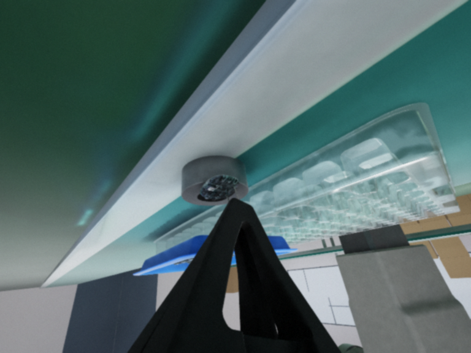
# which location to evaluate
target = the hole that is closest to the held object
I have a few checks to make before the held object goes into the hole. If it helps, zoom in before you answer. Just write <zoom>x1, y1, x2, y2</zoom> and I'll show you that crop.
<zoom>170, 120, 270, 220</zoom>
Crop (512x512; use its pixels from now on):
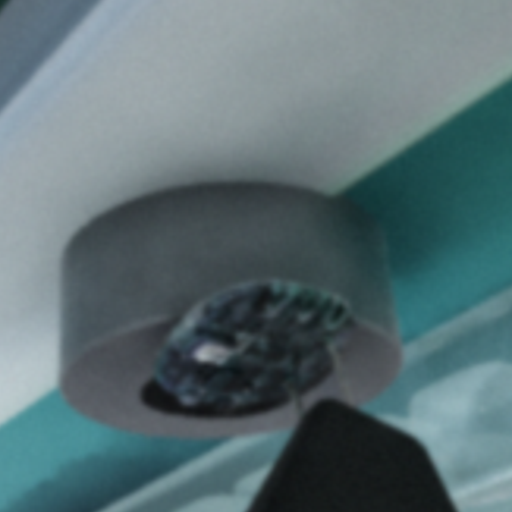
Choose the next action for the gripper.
Swing the held object's rear end 5° left and 8° to the far side, pivoting on its leading end. Shift the held object 2.6 mm left and 17.7 mm to the far side. Then slide it straight in.
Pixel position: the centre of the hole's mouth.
[235, 384]
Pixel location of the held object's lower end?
[253, 343]
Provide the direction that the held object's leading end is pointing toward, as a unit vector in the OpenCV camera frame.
[-0.20, -0.80, 0.56]
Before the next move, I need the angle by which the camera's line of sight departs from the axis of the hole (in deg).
69
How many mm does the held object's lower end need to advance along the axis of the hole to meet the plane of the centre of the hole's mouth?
2.0 mm
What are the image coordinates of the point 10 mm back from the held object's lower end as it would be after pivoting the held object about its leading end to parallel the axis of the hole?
[260, 424]
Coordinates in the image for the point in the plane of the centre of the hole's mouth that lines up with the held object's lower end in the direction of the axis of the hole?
[252, 327]
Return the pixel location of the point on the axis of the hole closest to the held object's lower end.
[236, 398]
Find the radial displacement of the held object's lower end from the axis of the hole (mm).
17.9
